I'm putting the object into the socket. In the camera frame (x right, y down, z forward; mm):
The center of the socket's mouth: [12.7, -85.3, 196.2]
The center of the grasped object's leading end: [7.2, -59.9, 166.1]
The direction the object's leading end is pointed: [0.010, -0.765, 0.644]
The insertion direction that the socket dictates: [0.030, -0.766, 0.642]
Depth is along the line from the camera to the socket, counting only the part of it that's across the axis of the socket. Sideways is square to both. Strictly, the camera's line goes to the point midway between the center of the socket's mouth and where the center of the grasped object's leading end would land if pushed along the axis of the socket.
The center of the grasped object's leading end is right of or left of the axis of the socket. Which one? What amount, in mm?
left, 4.0 mm
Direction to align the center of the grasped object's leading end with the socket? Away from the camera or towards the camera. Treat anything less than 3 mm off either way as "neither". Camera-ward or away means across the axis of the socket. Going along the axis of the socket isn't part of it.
away
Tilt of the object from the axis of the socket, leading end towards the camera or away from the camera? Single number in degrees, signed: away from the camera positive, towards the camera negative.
0
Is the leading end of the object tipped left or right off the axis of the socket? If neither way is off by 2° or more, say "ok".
ok
